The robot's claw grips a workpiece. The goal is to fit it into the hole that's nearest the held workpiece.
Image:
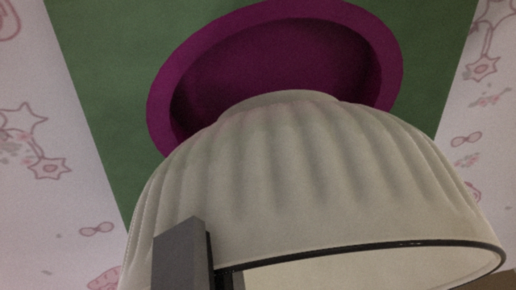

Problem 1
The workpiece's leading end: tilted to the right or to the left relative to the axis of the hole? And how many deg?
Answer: 8 degrees right
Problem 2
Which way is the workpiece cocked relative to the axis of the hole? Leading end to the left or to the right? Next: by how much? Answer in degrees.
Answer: 8 degrees right
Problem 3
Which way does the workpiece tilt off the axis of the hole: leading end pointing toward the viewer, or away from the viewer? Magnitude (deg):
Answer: 14 degrees toward
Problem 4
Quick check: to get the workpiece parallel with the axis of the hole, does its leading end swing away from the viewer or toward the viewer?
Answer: away
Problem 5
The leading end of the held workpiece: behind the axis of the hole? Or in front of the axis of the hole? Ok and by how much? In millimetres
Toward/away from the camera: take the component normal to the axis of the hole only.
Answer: 0 mm
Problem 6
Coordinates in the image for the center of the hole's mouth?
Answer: (277, 105)
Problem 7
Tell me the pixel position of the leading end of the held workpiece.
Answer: (279, 121)
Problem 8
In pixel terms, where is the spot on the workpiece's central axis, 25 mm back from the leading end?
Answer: (290, 187)
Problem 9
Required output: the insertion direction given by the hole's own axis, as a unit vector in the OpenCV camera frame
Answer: [-0.22, -0.75, 0.62]
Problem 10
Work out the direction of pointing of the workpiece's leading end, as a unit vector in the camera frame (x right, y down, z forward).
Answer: [-0.14, -0.91, 0.40]
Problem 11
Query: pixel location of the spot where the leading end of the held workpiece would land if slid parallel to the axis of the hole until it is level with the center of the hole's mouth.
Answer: (274, 107)
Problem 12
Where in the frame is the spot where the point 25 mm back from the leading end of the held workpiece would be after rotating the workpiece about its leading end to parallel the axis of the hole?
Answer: (296, 176)
